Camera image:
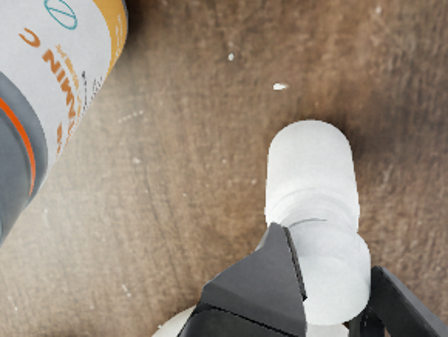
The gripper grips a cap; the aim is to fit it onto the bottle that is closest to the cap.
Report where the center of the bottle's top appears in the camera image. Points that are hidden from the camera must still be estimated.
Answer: [313, 248]
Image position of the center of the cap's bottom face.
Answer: [322, 256]
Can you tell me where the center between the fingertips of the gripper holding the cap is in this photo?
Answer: [320, 263]
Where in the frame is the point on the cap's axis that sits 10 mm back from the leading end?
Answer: [320, 280]
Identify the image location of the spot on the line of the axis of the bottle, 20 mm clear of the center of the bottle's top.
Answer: [315, 296]
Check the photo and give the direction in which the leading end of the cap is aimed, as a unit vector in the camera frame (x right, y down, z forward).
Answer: [0.12, -0.52, 0.85]
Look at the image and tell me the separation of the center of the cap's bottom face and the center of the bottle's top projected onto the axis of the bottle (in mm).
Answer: 4 mm
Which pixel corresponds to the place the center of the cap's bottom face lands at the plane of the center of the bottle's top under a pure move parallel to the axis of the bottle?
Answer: [321, 248]
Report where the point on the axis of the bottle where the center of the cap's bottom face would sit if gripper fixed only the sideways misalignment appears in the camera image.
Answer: [314, 256]
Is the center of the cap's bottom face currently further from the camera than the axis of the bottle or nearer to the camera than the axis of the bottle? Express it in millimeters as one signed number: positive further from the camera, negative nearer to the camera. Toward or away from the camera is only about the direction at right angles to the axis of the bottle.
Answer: 0
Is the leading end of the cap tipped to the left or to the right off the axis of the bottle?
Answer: Right
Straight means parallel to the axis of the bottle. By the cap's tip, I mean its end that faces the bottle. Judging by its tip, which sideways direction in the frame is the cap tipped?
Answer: Right
